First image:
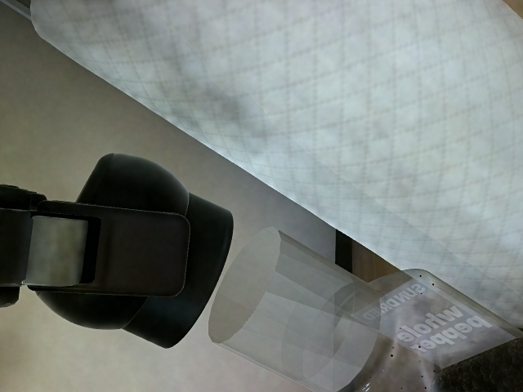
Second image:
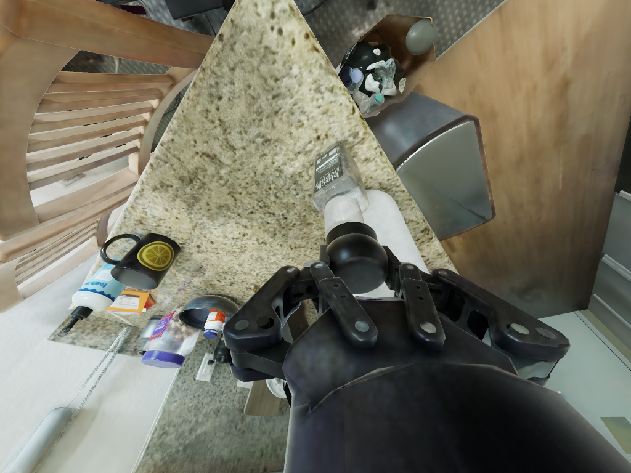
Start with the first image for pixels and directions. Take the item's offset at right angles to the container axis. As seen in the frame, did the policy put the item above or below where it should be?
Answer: Below

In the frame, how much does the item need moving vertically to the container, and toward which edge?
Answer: 5.4 mm, toward the top edge

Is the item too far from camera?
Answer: Yes

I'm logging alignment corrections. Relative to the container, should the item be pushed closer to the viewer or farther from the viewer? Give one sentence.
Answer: It should be pushed closer to the viewer.

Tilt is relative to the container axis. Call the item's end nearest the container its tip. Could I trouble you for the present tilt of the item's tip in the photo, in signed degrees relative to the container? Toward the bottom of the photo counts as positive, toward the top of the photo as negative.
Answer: -3°
